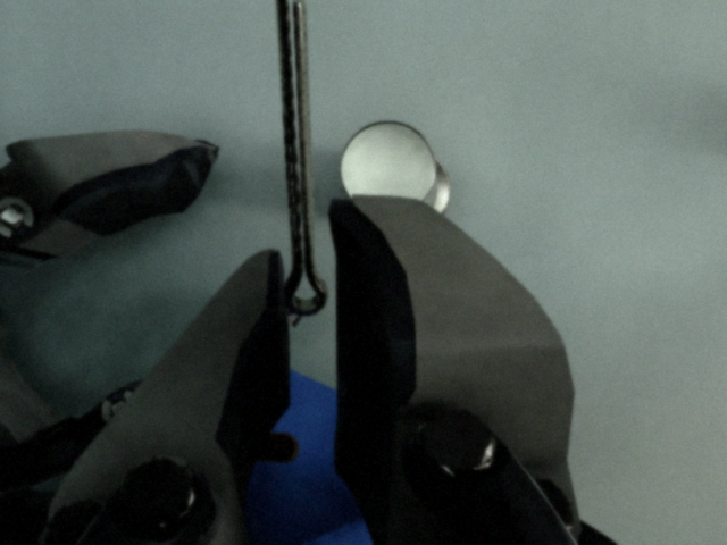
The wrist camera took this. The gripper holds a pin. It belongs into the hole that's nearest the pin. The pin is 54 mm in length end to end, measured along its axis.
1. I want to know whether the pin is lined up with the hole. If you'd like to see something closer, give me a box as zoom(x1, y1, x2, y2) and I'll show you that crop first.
zoom(70, 120, 470, 520)
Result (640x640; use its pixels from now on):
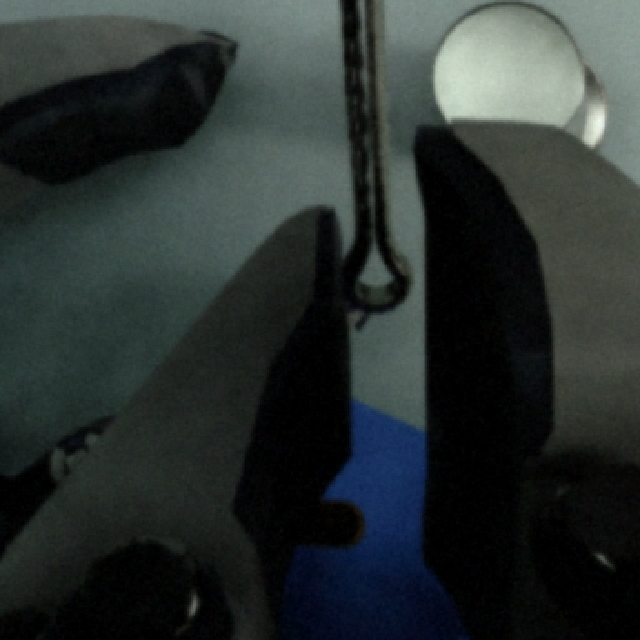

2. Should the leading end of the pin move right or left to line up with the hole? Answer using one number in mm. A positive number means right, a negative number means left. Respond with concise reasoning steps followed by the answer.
Leading end at (377, 310), hole at (313, 521)
Gap along the axis ≈ 29.9 mm
Pushed straight in, it lands at (345, 512)
Its miss has a component of 30.8 px right
Scale that way ≈ 8.5 px/mm
Offset = 30.8 / 8.5 = 3.6 mm
Final answer: -3.6

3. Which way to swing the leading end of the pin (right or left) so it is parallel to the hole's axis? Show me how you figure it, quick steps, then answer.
Leading end at (377, 310)
30 mm back along its center line: (364, 45)
If it were straight, that would be at (418, 51)
The difference has a component of 54.7 px left
At about 10.75 px/mm, that's 54.7 / 10.75 = 5.1 mm
Its tail end leans asin(5.1 / 30) = 10° that way, so its leading end points right
Final answer: Left

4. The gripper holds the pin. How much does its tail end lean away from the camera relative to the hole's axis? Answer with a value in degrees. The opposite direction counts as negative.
1

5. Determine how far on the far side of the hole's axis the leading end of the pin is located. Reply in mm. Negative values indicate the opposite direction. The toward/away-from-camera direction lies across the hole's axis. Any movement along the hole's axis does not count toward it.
2.2

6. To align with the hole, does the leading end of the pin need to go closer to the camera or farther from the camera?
Closer
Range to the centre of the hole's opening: 15.0 cm
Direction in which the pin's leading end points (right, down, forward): [0.00, 0.85, 0.53]
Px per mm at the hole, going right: 8.6
